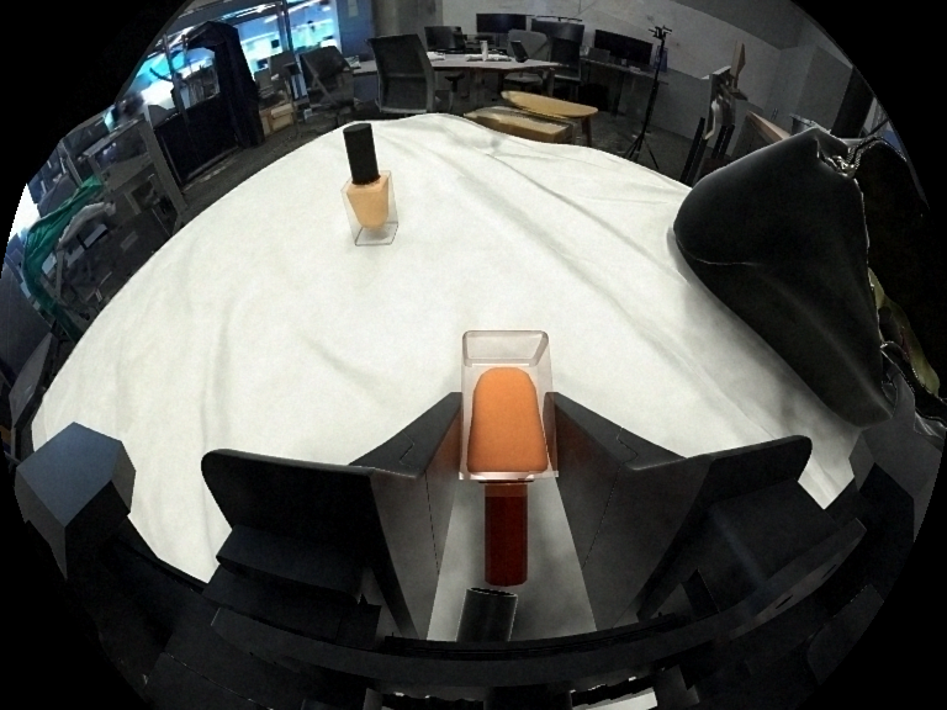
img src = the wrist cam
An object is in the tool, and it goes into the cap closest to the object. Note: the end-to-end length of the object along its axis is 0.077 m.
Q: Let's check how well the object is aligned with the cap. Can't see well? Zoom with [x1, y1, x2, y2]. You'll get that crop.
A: [400, 470, 580, 650]
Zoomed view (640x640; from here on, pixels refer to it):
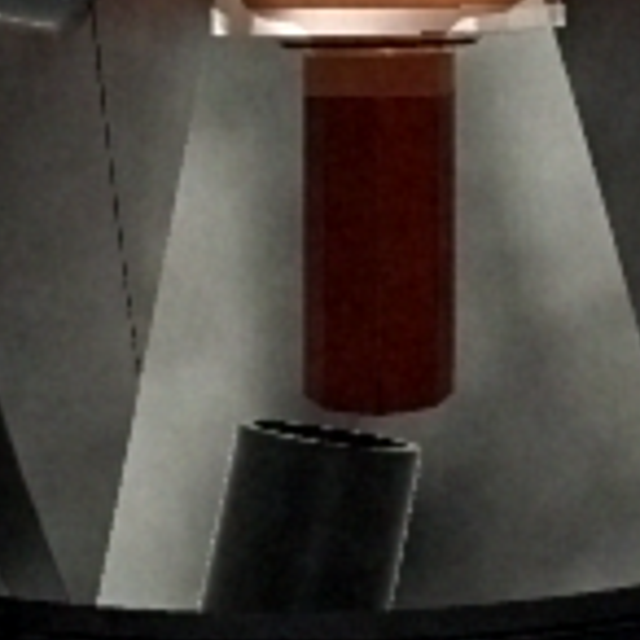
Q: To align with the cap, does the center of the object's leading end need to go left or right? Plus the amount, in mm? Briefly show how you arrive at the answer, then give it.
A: Leading end at (378, 394), cap at (329, 435)
Gap along the axis ≈ 5.0 mm
Pushed straight in, it lands at (368, 448)
Its miss has a component of 40.8 px right
Scale that way ≈ 11.42 px/mm
Offset = 40.8 / 11.42 = 3.6 mm
=> left, 3.6 mm
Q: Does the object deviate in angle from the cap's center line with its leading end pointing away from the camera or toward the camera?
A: away
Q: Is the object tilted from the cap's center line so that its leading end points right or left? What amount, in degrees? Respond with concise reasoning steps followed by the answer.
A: Leading end at (378, 394)
30 mm back along its center line: (378, 63)
If it were straight, that would be at (429, 73)
The difference has a component of 51.8 px left
At about 11.28 px/mm, that's 51.8 / 11.28 = 4.6 mm
Its back end leans asin(4.6 / 30) = 9° that way, so its leading end points right
=> right, 9 deg
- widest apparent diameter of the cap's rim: 158 px
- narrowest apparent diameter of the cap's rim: 14 px
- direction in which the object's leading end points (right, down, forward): [0.00, 0.93, -0.37]
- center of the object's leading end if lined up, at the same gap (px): (339, 384)
